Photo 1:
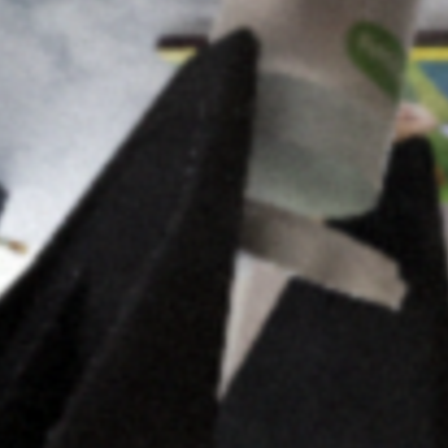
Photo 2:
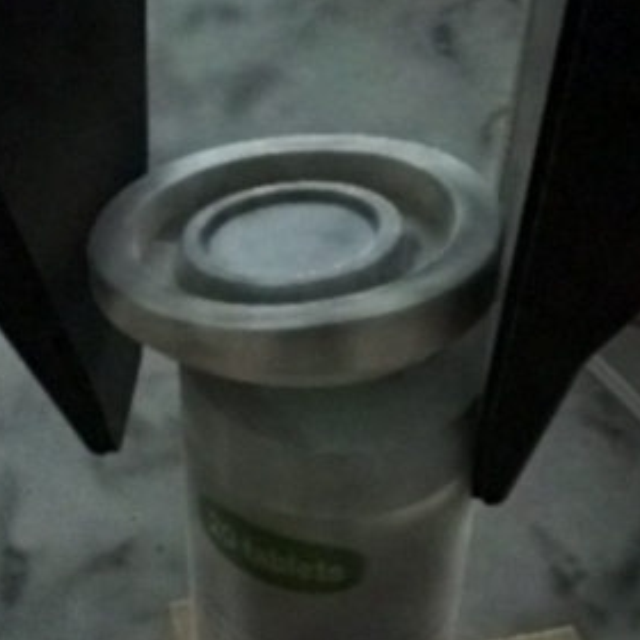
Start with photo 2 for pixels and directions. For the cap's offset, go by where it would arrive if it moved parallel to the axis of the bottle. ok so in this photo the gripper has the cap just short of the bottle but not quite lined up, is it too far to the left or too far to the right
too far to the left
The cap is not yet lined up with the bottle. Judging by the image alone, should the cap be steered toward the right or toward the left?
Toward the right
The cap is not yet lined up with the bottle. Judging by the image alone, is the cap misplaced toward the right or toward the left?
Toward the left
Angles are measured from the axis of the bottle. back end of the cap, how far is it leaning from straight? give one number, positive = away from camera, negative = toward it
+12.6°
